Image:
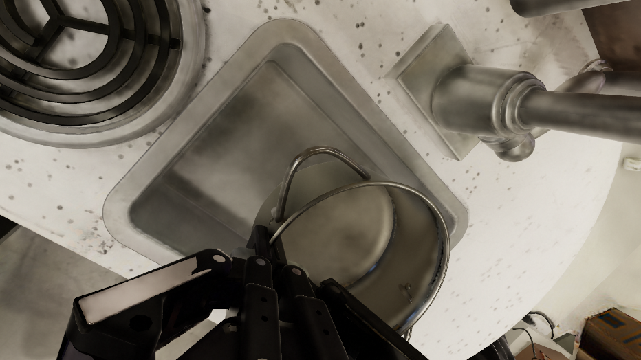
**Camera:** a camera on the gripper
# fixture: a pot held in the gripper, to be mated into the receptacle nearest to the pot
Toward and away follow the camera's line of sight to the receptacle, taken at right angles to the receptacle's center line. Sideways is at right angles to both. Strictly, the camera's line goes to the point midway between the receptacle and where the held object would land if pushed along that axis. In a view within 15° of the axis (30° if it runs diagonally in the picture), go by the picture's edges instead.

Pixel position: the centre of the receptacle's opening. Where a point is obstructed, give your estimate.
(320, 222)
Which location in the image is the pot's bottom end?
(325, 229)
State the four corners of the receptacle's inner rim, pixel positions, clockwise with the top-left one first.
(287, 33), (460, 225), (342, 348), (119, 217)
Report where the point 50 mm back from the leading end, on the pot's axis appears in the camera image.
(351, 269)
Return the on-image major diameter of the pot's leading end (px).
134 px
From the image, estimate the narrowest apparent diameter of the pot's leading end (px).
110 px
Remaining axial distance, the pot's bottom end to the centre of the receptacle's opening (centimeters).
0.1 cm
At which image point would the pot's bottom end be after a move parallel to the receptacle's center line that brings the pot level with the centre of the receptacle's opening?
(324, 228)
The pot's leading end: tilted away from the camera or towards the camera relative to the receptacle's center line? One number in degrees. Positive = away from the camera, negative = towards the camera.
0
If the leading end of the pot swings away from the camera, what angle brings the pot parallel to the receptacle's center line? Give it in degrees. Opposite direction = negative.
0
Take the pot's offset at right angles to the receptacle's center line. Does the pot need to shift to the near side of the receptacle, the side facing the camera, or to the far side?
near
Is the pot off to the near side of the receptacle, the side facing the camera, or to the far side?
far
